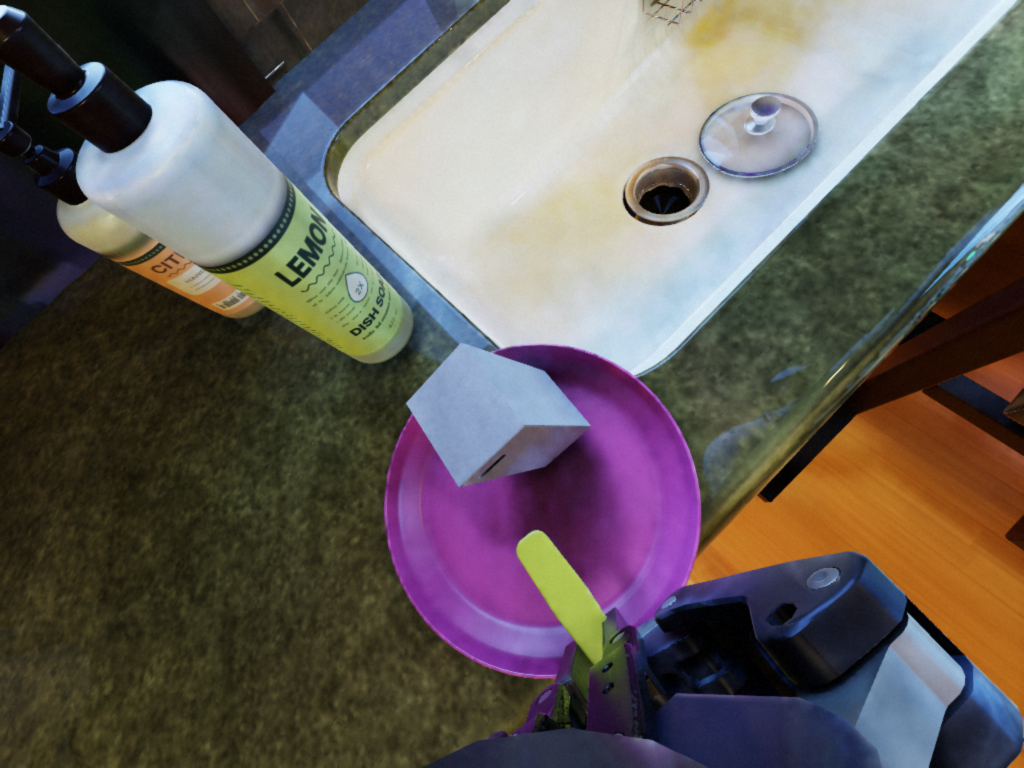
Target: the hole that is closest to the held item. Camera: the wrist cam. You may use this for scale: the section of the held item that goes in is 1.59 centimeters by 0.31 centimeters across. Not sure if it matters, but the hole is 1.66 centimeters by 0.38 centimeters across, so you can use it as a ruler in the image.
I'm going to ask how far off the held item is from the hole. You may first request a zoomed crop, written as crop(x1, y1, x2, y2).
crop(360, 400, 680, 720)
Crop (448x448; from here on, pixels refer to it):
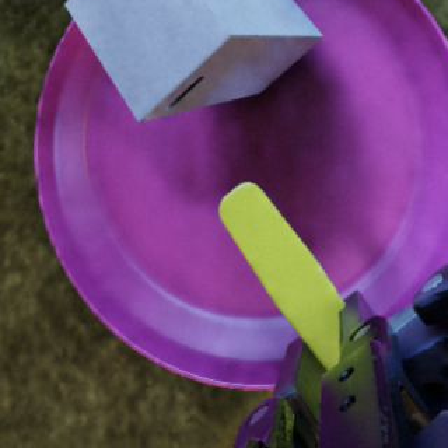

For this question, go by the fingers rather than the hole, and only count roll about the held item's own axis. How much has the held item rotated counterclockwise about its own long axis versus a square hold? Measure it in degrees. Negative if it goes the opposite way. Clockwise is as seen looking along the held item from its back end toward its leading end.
-4.2

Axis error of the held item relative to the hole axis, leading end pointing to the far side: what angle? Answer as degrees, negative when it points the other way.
-3.6

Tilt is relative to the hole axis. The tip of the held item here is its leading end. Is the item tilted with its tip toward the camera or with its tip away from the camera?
It's tilted 3.6° with its tip toward the camera.

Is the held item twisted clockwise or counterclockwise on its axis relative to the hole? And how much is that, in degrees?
Clockwise, 20.7°

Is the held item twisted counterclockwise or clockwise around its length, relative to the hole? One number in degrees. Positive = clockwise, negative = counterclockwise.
20.7

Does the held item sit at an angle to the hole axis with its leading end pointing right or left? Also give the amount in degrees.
Left, 1.1°
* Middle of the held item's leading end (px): (231, 190)
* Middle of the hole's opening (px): (185, 93)
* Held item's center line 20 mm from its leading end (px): (274, 252)
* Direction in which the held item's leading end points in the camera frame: [-0.59, -0.74, 0.31]
